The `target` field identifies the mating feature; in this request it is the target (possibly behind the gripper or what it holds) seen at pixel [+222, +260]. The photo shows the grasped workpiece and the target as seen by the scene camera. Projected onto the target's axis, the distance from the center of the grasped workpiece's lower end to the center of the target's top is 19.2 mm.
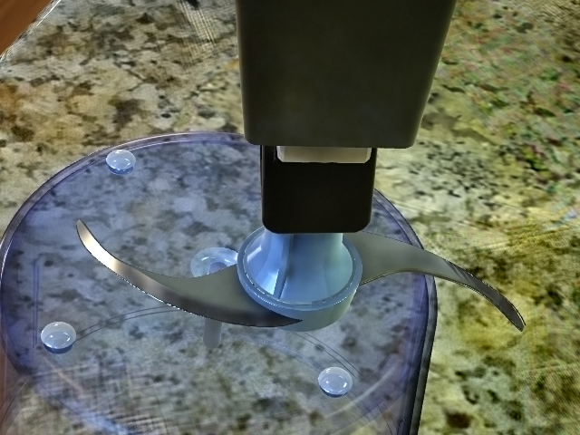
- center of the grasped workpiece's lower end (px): (296, 291)
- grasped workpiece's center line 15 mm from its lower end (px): (301, 245)
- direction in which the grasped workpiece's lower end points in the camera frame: [-0.08, 0.72, 0.68]
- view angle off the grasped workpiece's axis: 43°
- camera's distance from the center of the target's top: 30.7 cm
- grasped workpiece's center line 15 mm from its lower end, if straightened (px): (303, 244)
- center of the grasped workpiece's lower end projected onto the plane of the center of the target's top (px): (287, 345)
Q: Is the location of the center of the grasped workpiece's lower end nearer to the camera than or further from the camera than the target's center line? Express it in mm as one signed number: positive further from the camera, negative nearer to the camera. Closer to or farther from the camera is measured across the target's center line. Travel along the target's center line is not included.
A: -26.7
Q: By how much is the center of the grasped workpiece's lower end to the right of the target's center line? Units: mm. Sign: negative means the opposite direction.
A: 18.9
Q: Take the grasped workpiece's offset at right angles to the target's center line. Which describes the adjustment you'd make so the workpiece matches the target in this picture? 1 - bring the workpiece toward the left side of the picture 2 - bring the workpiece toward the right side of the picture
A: 1
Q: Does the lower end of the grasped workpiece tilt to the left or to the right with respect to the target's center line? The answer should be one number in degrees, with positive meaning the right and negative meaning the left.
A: 1
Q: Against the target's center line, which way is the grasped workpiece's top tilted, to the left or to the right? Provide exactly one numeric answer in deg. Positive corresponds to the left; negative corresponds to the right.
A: 1
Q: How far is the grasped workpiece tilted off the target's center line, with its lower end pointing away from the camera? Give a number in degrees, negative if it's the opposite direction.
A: 1
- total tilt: 2°
